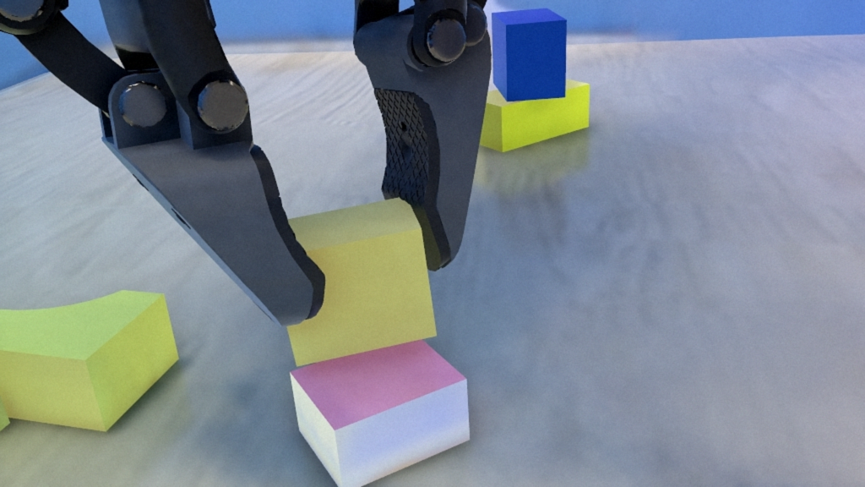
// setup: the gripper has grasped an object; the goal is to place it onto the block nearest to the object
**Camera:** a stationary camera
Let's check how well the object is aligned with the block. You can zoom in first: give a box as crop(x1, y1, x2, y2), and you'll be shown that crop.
crop(260, 90, 640, 470)
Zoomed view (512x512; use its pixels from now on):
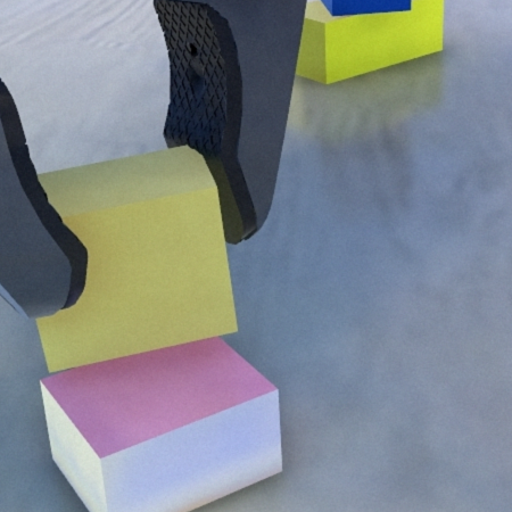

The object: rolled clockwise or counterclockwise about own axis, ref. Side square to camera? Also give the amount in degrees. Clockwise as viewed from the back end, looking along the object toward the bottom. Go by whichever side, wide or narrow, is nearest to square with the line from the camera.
Counterclockwise, 1.7 deg

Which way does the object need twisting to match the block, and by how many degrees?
Counterclockwise, 18.1°

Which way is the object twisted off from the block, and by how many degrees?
Clockwise, 18.1°

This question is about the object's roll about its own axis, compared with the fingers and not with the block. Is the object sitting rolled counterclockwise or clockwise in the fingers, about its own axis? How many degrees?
Clockwise, 18.3 deg

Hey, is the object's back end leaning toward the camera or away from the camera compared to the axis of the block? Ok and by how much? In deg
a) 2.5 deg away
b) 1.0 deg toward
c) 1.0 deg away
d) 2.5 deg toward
d

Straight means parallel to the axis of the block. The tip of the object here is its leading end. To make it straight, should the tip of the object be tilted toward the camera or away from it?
The tip should be tilted 2.5° toward the camera.

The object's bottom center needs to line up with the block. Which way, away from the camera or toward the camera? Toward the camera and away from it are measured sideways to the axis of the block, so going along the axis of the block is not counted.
Toward

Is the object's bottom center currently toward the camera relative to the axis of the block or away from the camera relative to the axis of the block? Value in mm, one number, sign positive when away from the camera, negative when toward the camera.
13
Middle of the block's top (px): (156,384)
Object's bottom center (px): (137,323)
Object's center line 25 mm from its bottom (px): (111,188)
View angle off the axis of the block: 56.2 deg
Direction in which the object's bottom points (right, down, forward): [0.12, 0.88, 0.46]
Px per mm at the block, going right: 6.5
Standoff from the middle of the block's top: 4 mm
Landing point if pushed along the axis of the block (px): (139,342)
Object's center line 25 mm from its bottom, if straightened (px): (121,183)
